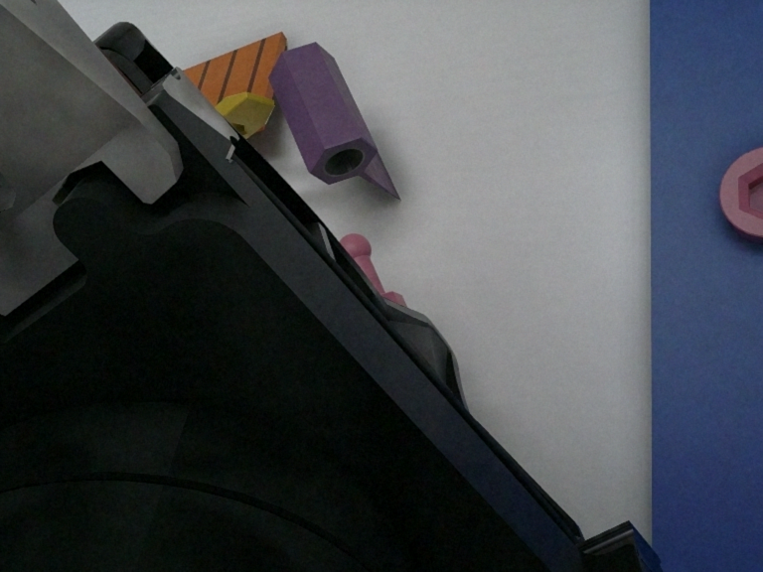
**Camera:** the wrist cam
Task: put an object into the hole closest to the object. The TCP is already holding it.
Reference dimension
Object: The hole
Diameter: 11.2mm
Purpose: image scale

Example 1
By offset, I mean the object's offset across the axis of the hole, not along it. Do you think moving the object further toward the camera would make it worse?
Yes
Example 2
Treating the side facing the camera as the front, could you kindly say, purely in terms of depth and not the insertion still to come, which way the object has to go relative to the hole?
Toward the back
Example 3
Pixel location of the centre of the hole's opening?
x=344, y=162
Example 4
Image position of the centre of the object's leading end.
x=347, y=236
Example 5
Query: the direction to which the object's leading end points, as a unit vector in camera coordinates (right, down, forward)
[-0.37, -0.84, 0.39]
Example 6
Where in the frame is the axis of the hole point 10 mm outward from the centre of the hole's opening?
x=357, y=191
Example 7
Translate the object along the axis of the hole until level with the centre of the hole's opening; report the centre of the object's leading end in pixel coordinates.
x=315, y=162
